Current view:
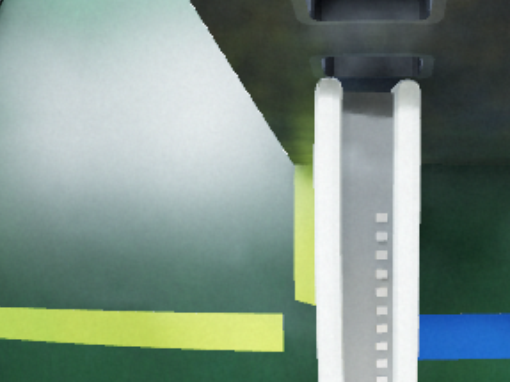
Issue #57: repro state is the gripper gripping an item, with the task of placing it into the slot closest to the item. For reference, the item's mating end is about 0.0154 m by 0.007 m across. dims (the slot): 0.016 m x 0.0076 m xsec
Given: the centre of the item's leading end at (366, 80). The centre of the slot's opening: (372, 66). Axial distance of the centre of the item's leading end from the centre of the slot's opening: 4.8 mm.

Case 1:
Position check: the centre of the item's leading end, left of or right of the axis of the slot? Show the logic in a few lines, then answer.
Leading end at (366, 80), slot at (372, 66)
Gap along the axis ≈ 4.8 mm
Pushed straight in, it lands at (367, 53)
Its miss has a component of 5.0 px left
Scale that way ≈ 6.38 px/mm
Offset = 5.0 / 6.38 = 0.8 mm
So: left
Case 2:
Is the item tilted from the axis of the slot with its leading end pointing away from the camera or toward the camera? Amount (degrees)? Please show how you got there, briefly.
If it were straight, the item would be seen about 66° from end-on
It's seen about 79° from end-on
Its back end leans 79 - 66 = 13° away from the camera, so its leading end points toward the camera
So: toward, 13°
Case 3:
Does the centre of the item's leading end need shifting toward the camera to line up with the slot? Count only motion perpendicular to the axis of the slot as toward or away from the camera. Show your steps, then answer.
Leading end at (366, 80), slot at (372, 66)
Gap along the axis ≈ 4.8 mm
Pushed straight in, it lands at (367, 53)
Its miss has a component of 13.5 px toward the camera
Scale that way ≈ 2.78 px/mm
Offset = 13.5 / 2.78 = 4.9 mm
So: no
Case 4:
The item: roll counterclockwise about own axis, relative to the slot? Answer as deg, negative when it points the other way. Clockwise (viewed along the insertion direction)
-9
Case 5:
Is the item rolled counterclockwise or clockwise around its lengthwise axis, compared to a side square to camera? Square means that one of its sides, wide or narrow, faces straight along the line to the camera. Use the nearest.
clockwise
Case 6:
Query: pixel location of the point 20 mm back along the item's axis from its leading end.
(366, 212)
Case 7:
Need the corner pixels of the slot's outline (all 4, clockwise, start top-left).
(320, 57), (423, 56), (420, 76), (325, 77)
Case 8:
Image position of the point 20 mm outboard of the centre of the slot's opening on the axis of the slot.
(371, 185)
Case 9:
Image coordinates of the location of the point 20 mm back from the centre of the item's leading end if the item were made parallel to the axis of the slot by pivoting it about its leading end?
(365, 210)
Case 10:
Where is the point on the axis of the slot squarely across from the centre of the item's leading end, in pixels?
(371, 93)
